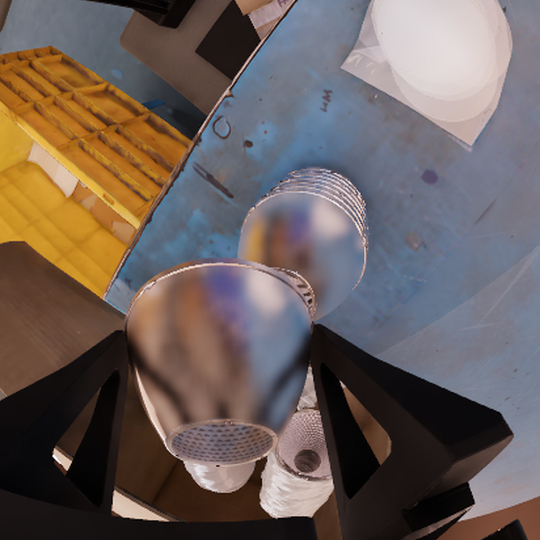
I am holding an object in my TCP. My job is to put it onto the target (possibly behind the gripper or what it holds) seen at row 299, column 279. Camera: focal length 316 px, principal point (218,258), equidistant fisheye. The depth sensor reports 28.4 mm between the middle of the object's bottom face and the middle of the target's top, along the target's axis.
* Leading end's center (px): (218,338)
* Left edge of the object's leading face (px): (126,313)
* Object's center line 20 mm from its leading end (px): (220,380)
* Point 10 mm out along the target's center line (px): (272,314)
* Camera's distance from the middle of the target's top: 13.5 cm
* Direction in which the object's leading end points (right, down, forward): [-0.02, -0.51, 0.86]
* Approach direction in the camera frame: [0.42, -0.47, 0.77]
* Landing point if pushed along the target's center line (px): (246,296)
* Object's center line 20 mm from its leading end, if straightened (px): (193,376)
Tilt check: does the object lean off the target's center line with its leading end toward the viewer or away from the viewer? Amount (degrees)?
Away, 10°
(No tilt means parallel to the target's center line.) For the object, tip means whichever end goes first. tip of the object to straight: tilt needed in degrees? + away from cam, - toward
-10°
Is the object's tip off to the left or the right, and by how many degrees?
The left, 25°
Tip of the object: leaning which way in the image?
Left
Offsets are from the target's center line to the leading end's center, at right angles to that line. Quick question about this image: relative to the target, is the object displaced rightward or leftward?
It's displaced leftward.
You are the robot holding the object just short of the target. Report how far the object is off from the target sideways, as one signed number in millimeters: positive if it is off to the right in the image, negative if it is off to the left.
-13.3 mm
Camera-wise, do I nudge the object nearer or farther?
nearer
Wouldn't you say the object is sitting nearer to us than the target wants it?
No
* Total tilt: 26°
